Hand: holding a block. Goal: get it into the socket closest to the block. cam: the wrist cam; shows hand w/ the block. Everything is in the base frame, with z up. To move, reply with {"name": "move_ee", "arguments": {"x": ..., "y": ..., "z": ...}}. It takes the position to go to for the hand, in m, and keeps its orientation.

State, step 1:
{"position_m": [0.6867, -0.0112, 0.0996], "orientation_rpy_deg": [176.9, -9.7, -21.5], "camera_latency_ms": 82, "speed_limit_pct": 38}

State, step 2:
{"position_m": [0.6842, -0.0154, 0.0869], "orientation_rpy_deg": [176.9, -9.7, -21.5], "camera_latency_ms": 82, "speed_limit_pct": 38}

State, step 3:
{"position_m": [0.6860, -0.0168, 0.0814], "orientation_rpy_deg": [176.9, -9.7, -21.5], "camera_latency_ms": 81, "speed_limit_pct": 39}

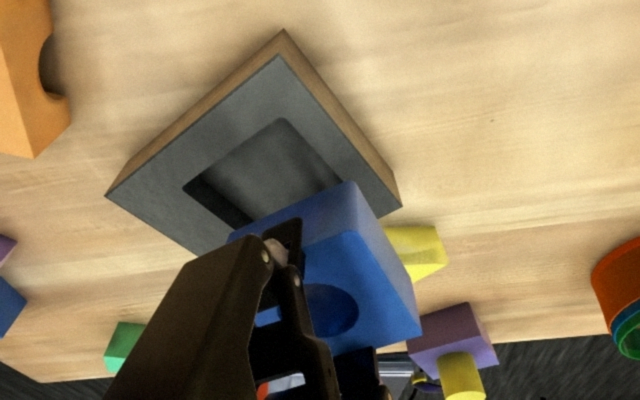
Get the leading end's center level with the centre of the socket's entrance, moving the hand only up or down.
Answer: {"name": "move_ee", "arguments": {"x": 0.6860, "y": -0.0168, "z": 0.0464}}
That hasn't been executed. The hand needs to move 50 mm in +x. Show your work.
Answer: Now at [0.6860, -0.0168, 0.0814]
Move by [0.0500, 0.0000, 0.0000]
x: 0.6860 + 0.0500 = 0.7360
y: -0.0168 + 0.0000 = -0.0168
z: 0.0814 + 0.0000 = 0.0814
So: {"name": "move_ee", "arguments": {"x": 0.7360, "y": -0.0168, "z": 0.0814}}
